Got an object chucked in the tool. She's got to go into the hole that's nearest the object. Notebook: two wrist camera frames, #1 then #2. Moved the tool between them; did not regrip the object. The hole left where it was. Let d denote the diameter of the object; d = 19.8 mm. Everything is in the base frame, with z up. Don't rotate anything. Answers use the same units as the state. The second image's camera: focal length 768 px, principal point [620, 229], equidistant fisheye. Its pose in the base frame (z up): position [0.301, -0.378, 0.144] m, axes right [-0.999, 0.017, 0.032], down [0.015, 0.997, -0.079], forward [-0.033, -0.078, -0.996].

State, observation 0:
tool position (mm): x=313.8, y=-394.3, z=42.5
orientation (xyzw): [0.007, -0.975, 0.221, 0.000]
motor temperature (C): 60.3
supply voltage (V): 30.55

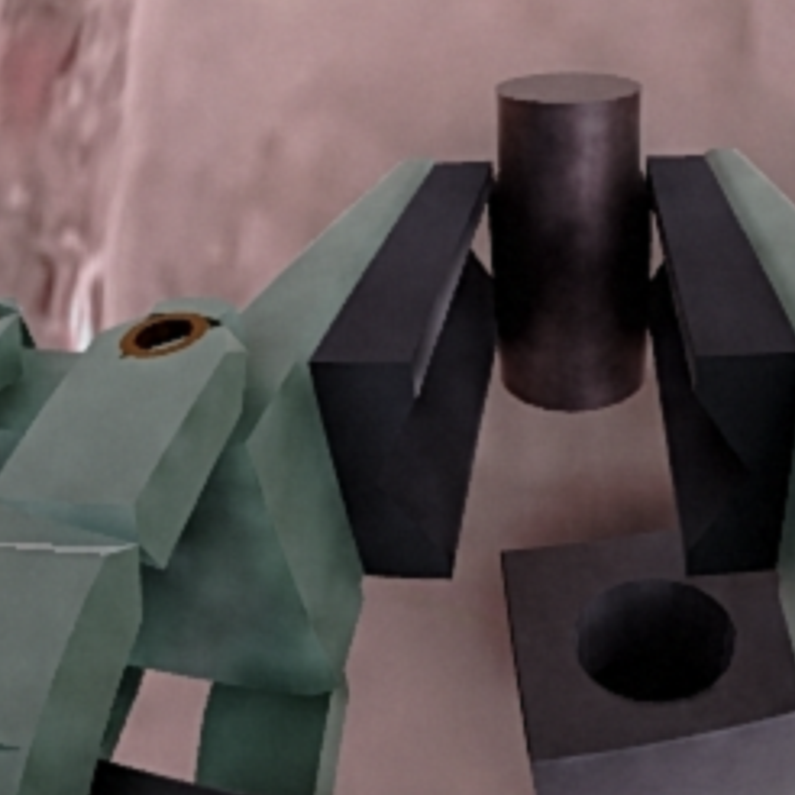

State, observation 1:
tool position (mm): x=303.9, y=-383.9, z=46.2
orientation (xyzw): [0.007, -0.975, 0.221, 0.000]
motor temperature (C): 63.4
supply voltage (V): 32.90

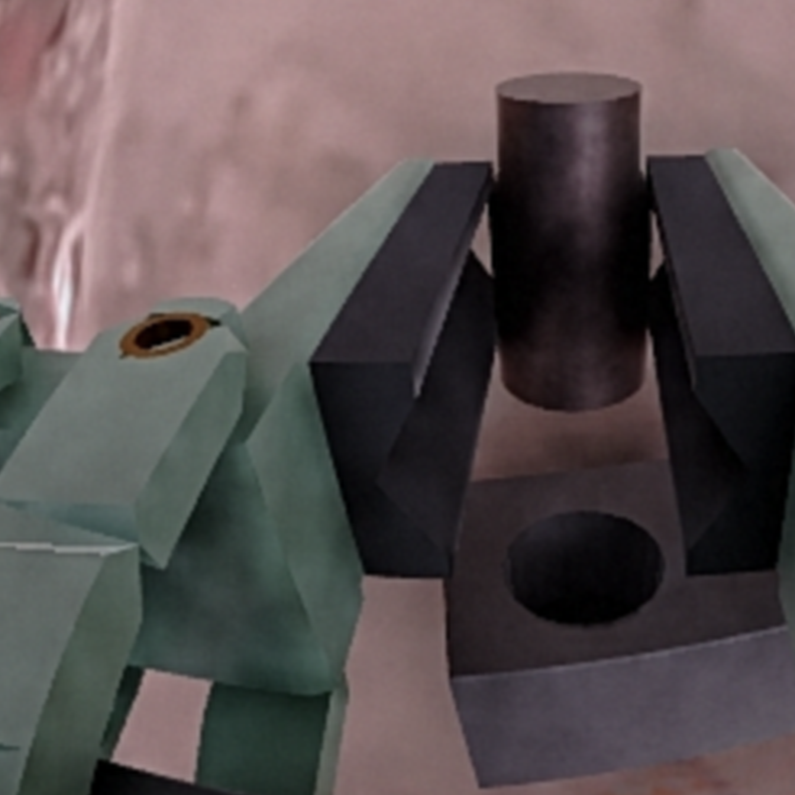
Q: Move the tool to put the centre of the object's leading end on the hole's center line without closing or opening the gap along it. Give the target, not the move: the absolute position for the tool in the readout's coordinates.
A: x=303.2, y=-379.7, z=54.9

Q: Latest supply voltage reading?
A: 32.90 V
